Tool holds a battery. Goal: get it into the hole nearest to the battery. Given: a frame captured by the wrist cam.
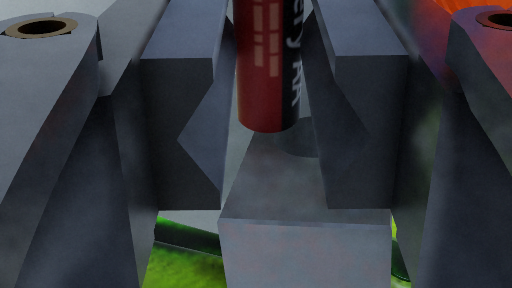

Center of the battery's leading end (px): (268, 121)
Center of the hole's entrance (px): (316, 135)
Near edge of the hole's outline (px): (319, 157)
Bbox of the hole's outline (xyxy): [273, 115, 360, 157]
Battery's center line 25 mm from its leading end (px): (268, 17)
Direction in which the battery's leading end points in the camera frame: [0.02, 0.81, 0.58]
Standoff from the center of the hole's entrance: 1.6 mm
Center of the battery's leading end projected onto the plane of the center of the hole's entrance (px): (269, 127)
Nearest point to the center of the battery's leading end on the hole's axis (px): (316, 128)
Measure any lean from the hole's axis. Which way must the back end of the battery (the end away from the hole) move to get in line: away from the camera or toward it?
Away from the camera
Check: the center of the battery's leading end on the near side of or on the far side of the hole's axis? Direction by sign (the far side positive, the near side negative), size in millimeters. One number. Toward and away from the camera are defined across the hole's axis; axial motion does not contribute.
5.3
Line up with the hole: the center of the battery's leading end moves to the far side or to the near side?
Near side
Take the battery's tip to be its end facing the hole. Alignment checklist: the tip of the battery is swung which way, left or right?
left
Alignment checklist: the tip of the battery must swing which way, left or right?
right
